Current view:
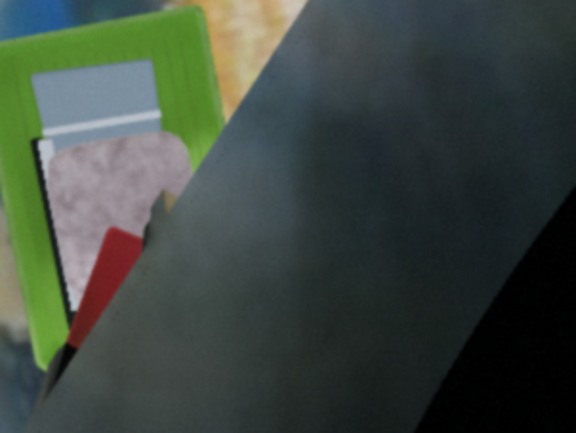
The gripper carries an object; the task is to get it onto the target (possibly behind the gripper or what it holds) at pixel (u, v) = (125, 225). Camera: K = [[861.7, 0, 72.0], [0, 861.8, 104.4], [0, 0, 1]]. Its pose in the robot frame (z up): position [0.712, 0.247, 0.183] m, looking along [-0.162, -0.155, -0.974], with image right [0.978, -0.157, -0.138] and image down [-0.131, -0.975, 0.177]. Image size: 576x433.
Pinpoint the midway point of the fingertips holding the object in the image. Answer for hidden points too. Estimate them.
(164, 318)
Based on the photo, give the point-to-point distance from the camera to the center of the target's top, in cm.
18.1 cm
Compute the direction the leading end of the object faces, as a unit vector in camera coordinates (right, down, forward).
[0.14, -0.15, 0.98]
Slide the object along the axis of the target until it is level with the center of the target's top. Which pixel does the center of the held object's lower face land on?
(160, 241)
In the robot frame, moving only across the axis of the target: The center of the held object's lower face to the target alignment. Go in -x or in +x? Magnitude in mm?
-x, 6.8 mm
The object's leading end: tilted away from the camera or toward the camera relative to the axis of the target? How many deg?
Away, 1°
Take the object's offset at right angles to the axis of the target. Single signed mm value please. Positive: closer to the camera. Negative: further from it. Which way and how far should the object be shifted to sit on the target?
1.9
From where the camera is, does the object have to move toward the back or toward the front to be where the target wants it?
front
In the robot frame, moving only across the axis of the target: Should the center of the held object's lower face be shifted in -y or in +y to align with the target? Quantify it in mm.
+y, 4.2 mm
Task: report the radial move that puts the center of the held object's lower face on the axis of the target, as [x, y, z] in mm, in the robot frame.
[-6.8, 4.2, 0.0]
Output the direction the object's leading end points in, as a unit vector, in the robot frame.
[-0.01, -0.02, -1.00]
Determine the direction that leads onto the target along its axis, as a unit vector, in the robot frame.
[0.00, 0.00, -1.00]
